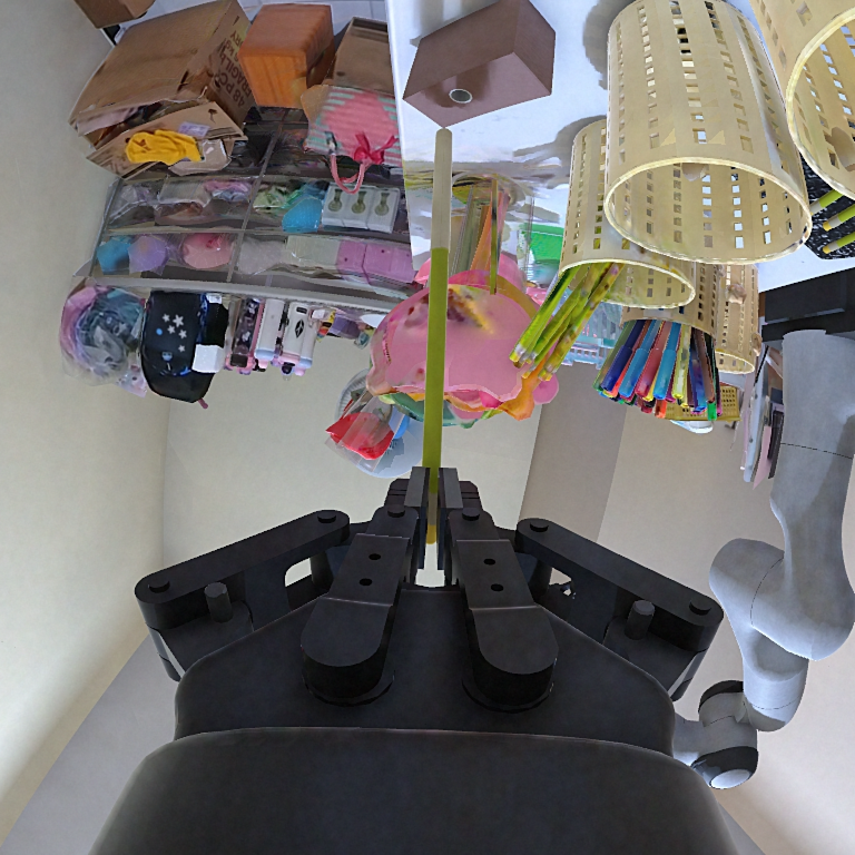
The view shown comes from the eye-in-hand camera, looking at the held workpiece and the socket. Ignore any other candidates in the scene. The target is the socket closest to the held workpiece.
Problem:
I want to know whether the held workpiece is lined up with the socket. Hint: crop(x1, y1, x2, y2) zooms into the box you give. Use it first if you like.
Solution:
crop(410, 80, 530, 200)
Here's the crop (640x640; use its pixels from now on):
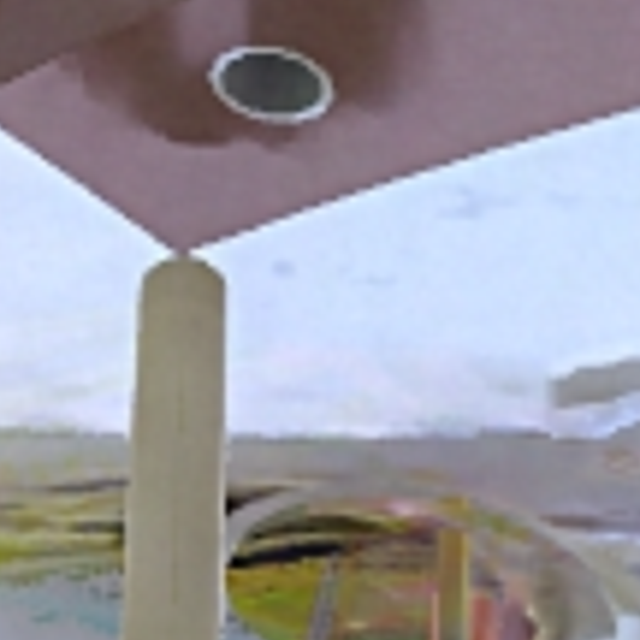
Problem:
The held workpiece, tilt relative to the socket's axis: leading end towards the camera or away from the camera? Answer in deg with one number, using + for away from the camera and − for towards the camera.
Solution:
+5
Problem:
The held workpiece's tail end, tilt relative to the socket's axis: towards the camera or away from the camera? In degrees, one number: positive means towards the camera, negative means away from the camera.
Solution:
+5
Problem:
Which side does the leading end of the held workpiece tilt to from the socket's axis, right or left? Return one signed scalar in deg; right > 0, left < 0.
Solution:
-7
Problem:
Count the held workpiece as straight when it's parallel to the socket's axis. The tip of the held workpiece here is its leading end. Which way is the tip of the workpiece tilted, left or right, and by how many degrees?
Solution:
Left, 7 degrees
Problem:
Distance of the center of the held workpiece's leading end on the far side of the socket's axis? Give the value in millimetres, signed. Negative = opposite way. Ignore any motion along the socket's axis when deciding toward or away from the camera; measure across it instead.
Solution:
+6.4
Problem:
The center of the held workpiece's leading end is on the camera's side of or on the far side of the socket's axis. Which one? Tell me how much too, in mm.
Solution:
far side, 6.4 mm
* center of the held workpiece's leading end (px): (184, 273)
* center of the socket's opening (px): (271, 84)
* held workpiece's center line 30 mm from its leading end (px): (174, 547)
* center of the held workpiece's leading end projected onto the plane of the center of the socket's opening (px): (219, 118)
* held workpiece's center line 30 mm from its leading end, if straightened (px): (122, 557)
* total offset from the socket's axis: 7.4 mm
